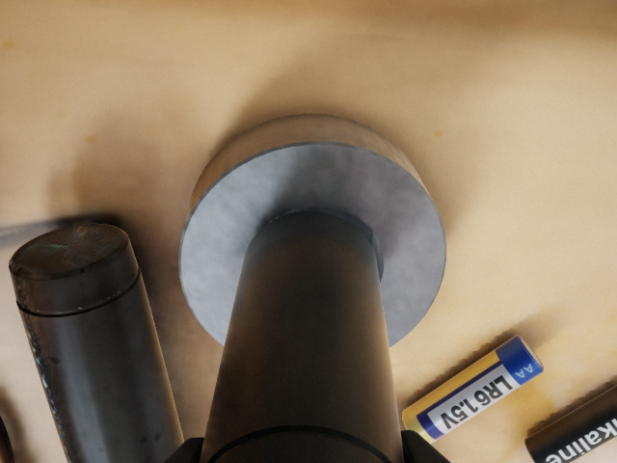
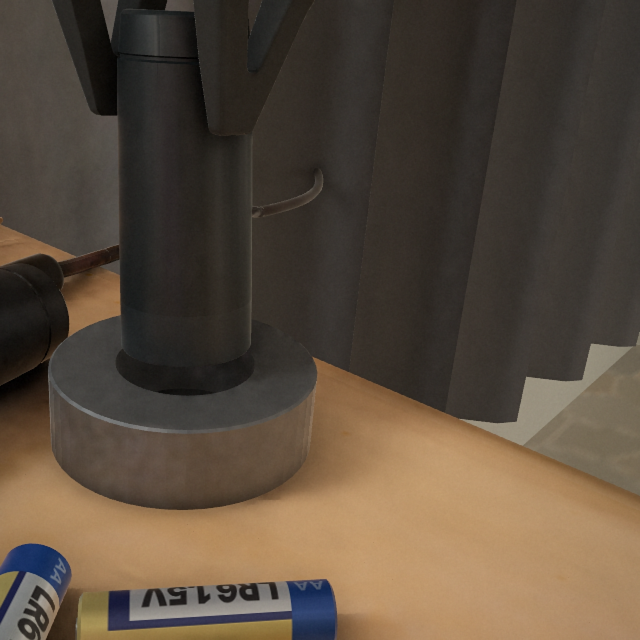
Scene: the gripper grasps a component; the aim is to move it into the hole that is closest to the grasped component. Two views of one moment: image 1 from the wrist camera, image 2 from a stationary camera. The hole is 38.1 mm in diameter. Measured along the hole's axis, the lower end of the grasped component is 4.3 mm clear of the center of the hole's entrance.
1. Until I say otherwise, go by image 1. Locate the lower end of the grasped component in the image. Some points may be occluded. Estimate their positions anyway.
[310, 271]
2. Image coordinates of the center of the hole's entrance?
[314, 269]
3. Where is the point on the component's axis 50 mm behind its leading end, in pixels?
[304, 398]
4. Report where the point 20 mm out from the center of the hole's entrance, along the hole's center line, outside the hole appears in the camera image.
[320, 312]
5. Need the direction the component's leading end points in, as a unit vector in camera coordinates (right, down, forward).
[0.02, -0.42, 0.91]
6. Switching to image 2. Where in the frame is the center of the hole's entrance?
[186, 361]
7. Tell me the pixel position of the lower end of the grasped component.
[186, 343]
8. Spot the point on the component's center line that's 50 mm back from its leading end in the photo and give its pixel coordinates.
[185, 162]
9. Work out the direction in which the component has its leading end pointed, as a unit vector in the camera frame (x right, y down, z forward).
[-0.04, 0.95, 0.32]
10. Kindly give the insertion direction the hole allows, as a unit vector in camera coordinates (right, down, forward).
[-0.09, 0.91, 0.41]
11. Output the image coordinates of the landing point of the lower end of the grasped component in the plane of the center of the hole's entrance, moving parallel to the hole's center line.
[186, 357]
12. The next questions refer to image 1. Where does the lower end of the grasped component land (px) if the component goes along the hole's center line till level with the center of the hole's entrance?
[309, 263]
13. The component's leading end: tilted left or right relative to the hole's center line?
Right
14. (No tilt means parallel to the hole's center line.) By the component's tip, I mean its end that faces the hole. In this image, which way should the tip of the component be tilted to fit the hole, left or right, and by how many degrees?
Left, 5 degrees
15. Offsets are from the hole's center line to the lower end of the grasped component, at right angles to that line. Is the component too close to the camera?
Yes.
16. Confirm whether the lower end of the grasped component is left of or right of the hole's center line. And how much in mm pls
Left, 1.2 mm
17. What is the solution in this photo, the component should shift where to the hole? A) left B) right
B
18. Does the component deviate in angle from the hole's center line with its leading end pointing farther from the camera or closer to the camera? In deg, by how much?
Farther, 4 degrees
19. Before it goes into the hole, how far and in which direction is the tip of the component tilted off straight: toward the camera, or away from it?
4° away from the camera
